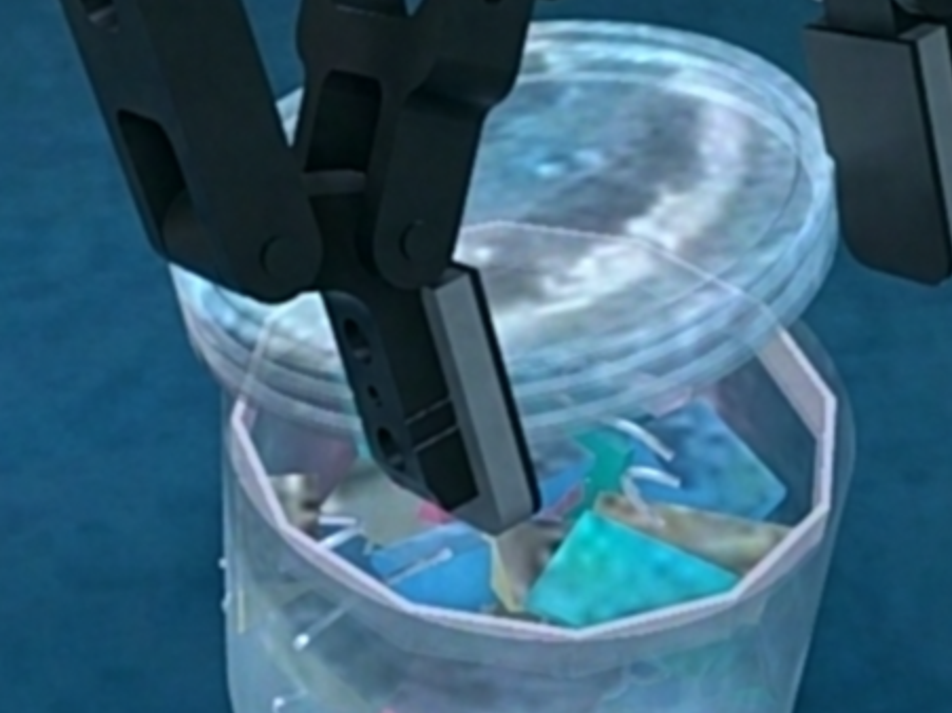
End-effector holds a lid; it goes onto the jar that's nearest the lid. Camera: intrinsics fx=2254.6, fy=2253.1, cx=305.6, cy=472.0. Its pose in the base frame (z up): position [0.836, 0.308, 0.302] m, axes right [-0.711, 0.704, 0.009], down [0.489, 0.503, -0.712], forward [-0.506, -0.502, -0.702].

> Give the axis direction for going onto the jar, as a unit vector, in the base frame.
[0.00, 0.00, -1.00]
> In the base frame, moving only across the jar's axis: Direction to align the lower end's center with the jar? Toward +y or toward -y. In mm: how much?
+y, 17 mm
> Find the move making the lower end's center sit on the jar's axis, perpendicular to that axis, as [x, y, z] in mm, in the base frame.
[9.9, 16.9, 0.0]
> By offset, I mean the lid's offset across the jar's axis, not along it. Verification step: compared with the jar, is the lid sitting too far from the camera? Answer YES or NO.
YES
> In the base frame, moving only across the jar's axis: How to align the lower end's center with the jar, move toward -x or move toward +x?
+x
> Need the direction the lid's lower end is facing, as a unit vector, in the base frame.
[-0.06, 0.23, -0.97]
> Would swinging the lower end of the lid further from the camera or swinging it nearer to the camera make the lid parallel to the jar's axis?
further
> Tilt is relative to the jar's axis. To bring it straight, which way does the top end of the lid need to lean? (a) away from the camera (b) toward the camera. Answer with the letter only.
b
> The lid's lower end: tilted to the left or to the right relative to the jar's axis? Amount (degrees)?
right, 13 deg
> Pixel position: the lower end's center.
[503, 248]
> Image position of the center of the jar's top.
[535, 408]
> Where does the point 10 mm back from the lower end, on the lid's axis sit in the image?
[494, 193]
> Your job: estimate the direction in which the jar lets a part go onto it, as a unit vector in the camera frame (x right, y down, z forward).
[-0.01, 0.71, 0.70]
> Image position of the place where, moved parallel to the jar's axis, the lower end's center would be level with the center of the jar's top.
[496, 327]
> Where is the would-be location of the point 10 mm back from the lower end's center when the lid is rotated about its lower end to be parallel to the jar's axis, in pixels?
[508, 196]
